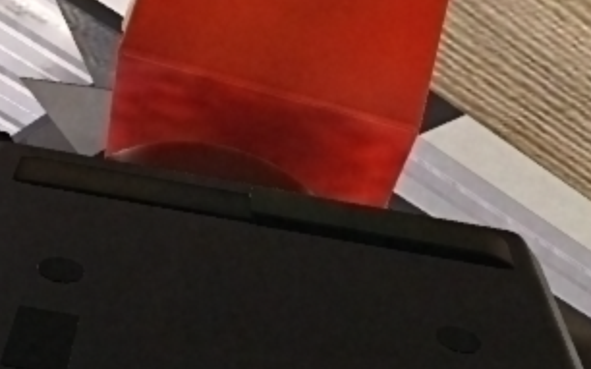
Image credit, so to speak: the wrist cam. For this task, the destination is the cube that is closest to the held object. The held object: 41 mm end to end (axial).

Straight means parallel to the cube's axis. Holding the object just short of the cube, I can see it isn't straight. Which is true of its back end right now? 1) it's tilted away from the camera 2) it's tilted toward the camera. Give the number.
2
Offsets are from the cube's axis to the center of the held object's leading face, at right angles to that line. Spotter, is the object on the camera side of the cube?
No
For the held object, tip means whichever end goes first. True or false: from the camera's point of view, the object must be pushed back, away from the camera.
False
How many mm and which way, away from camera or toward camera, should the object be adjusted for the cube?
0.7 mm toward the camera.
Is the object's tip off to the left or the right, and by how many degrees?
The left, 5.5°
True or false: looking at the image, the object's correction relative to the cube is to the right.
True
